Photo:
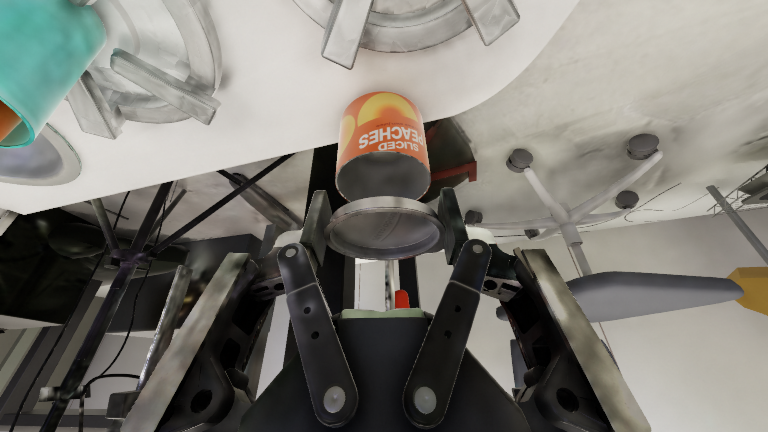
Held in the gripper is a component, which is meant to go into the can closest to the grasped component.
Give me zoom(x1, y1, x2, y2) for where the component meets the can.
zoom(250, 50, 460, 260)
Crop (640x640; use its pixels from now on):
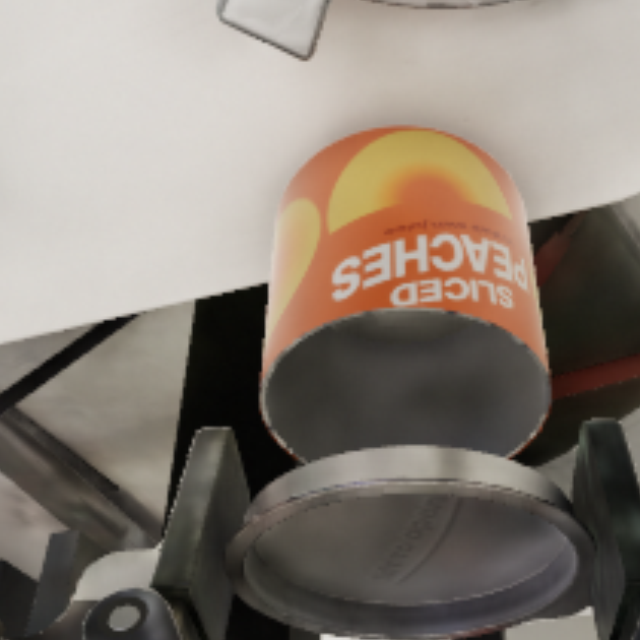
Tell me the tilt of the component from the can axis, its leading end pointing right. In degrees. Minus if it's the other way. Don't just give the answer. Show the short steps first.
Leading end at (409, 538)
10 mm back along its center line: (410, 588)
If it were straight, that would be at (411, 588)
The difference has a component of 0.1 px left
At about 5.64 px/mm, that's 0.1 / 5.64 = 0.0 mm
Its tail end leans asin(0.0 / 10) = 0° that way
Final answer: 0
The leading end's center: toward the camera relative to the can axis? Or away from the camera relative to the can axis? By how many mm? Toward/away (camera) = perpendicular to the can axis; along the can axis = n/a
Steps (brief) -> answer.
Leading end at (409, 538), can at (406, 409)
Gap along the axis ≈ 38.1 mm
Pushed straight in, it lands at (405, 377)
Its miss has a component of 32.1 px toward the camera
Scale that way ≈ 2.95 px/mm
Offset = 32.1 / 2.95 = 10.9 mm
Final answer: toward, 10.9 mm
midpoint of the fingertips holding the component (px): (412, 443)
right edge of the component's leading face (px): (573, 534)
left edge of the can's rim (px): (266, 412)
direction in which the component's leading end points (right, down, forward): [-0.02, -0.87, 0.50]
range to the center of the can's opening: 17.2 cm
